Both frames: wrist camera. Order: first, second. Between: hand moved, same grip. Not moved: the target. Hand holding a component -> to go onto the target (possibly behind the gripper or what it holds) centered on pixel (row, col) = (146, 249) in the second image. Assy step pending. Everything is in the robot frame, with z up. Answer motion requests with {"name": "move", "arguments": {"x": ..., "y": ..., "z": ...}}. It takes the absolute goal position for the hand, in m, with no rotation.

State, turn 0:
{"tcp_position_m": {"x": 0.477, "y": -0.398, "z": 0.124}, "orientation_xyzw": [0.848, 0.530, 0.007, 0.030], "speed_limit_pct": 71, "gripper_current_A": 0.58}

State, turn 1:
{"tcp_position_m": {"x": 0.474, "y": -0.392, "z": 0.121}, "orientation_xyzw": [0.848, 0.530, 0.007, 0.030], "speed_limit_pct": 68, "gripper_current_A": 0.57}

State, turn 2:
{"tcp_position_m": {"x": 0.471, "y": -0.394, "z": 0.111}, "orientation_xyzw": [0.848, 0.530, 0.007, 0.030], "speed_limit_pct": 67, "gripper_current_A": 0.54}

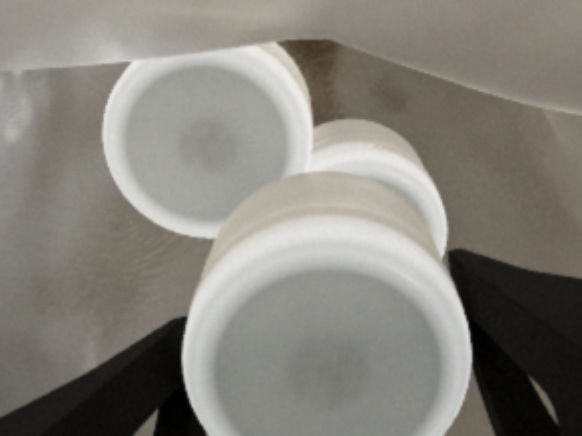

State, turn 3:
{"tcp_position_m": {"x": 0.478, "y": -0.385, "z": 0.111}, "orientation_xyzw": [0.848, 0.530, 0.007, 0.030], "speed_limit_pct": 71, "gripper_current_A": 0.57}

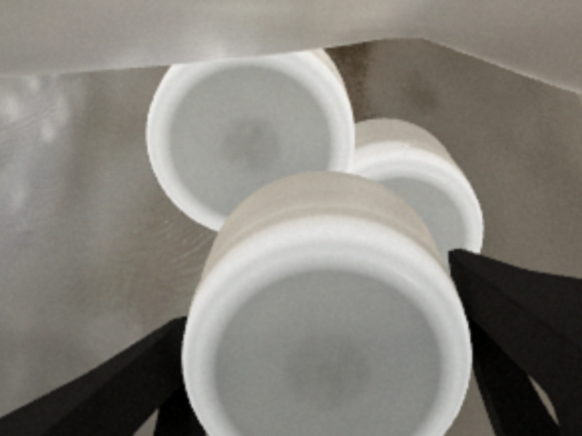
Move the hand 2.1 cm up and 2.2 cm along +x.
{"name": "move", "arguments": {"x": 0.500, "y": -0.385, "z": 0.132}}

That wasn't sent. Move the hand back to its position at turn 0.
{"name": "move", "arguments": {"x": 0.477, "y": -0.398, "z": 0.124}}
